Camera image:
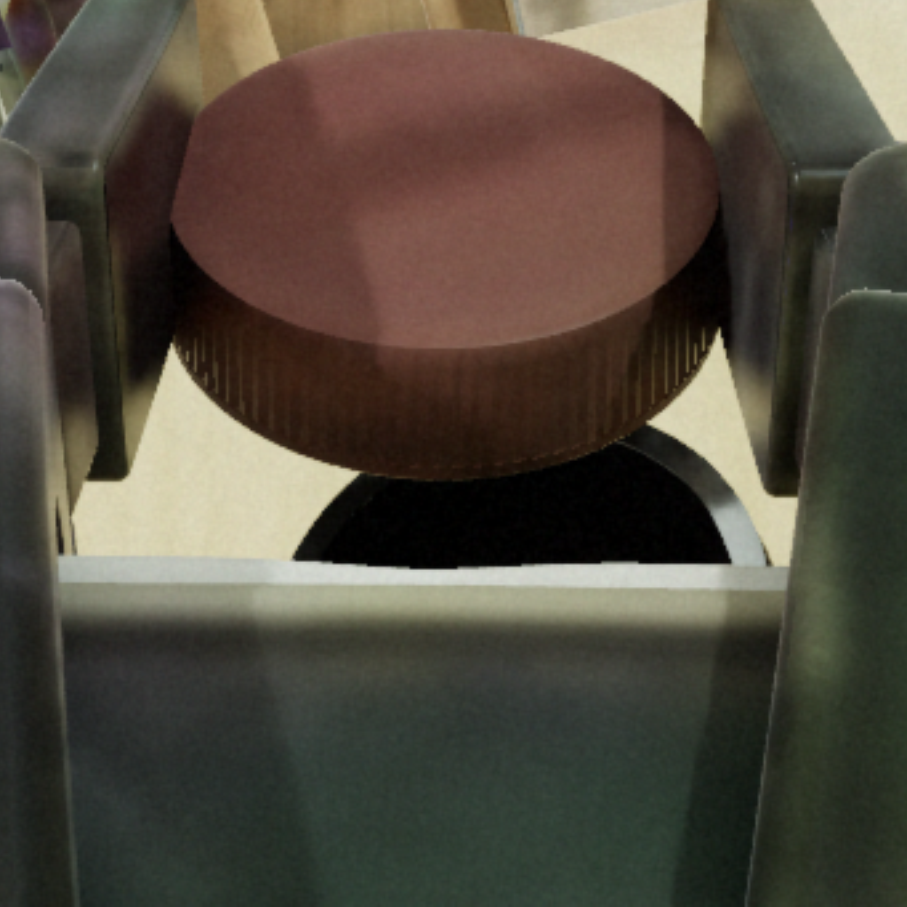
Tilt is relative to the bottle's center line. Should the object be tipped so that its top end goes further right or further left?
left
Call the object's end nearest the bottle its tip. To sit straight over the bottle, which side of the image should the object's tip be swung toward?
Right
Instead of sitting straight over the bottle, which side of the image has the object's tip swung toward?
Left
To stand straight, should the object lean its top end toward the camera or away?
toward
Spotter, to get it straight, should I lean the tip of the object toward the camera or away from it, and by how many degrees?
Away from the camera, 2°
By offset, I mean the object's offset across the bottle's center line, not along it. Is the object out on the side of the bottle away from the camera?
Yes
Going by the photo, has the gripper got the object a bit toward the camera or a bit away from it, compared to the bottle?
A bit away from the camera, 22.6 mm.
